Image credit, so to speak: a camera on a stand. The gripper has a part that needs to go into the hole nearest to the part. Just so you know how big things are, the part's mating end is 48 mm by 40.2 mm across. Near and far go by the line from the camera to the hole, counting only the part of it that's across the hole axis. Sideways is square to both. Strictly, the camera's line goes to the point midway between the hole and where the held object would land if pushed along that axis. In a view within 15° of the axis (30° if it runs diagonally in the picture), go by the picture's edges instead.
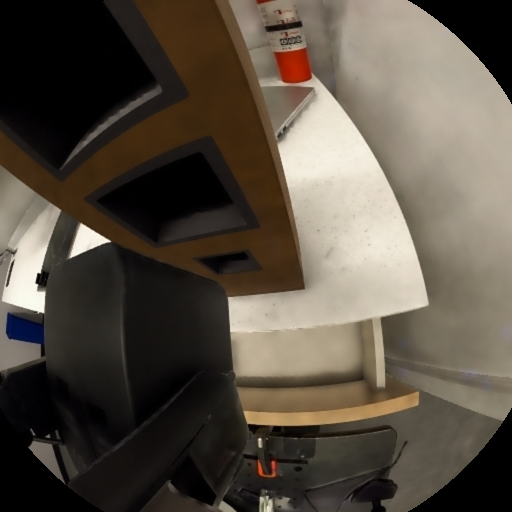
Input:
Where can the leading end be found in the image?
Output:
[131, 271]
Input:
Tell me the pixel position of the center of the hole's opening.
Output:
[170, 211]
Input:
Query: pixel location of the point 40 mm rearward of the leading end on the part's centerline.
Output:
[137, 403]
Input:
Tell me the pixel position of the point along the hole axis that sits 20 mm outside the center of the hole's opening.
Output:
[162, 259]
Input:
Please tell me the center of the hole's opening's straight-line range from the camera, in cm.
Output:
8.1 cm
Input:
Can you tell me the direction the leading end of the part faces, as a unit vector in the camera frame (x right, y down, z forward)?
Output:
[-0.08, -0.95, 0.30]
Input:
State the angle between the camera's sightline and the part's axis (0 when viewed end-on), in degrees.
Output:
77°
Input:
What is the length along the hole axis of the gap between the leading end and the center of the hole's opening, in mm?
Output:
27 mm
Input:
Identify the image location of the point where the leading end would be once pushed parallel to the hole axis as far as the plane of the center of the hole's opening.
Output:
[148, 198]
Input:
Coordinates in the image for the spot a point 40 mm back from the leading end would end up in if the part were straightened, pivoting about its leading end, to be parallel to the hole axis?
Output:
[126, 405]
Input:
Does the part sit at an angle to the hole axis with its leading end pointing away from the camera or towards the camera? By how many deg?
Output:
towards, 4°
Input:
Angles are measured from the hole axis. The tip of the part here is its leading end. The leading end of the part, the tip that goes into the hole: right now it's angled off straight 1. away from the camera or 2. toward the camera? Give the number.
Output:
2
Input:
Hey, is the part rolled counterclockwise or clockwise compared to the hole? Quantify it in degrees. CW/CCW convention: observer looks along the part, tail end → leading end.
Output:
counterclockwise, 1°
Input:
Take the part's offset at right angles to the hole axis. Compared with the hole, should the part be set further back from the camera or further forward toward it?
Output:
Further back
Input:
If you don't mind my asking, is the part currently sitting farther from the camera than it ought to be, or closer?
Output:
closer
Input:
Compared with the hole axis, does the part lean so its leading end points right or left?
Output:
left
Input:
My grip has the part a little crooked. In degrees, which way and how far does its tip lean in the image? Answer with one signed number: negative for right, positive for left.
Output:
5°
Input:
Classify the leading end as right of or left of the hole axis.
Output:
left
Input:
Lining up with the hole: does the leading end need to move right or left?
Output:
right
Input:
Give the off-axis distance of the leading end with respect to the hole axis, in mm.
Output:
11 mm
